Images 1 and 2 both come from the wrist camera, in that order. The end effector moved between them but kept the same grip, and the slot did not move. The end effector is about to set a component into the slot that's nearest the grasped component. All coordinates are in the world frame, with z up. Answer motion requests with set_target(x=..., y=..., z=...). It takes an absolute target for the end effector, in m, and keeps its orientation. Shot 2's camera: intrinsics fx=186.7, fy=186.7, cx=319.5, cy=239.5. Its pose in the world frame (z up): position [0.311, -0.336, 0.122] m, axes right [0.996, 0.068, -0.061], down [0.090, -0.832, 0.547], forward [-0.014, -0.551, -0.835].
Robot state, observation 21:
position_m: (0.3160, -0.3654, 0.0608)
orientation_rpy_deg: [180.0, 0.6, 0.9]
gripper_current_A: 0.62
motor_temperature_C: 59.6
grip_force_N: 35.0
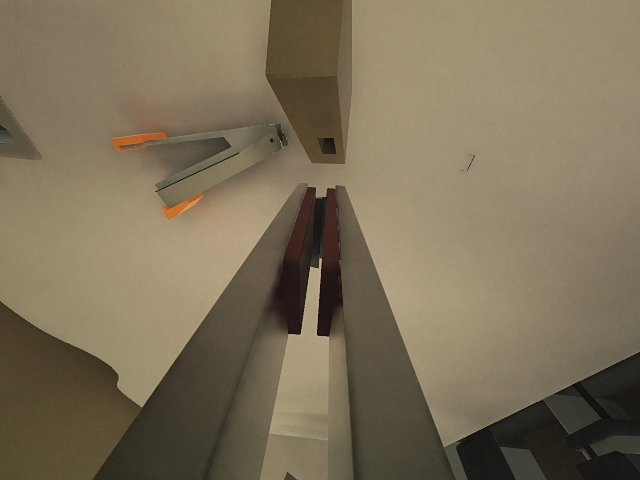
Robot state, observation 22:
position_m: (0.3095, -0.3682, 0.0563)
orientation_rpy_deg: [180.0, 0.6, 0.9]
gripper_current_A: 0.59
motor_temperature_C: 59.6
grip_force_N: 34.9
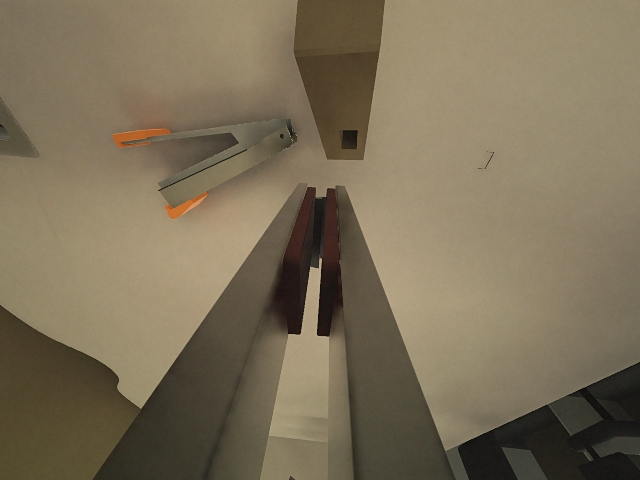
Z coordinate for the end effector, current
0.0563 m
